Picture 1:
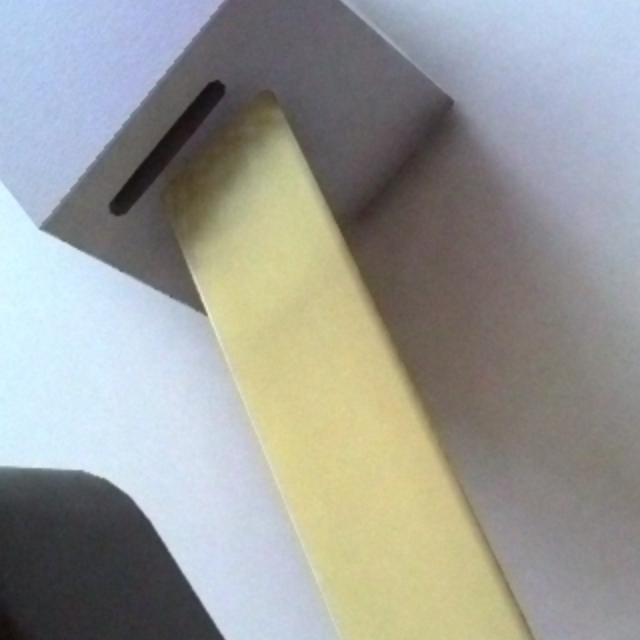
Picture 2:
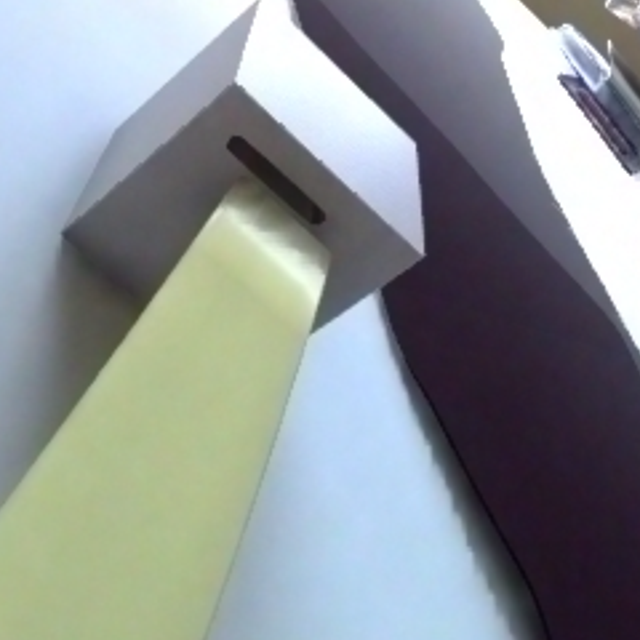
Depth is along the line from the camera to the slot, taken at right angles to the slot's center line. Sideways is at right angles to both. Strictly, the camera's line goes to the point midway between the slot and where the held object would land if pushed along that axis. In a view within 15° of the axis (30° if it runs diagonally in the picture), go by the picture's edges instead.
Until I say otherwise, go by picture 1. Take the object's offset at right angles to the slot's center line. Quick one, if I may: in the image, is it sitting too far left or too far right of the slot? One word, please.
right

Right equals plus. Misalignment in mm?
6.3 mm

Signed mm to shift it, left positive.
6.3 mm

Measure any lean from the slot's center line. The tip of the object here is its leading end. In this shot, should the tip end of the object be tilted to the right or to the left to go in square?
It should be tilted to the left.

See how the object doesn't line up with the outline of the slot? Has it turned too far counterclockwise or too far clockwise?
counterclockwise

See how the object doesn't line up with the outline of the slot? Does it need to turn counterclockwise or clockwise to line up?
clockwise

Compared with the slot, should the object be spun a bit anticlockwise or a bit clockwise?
clockwise
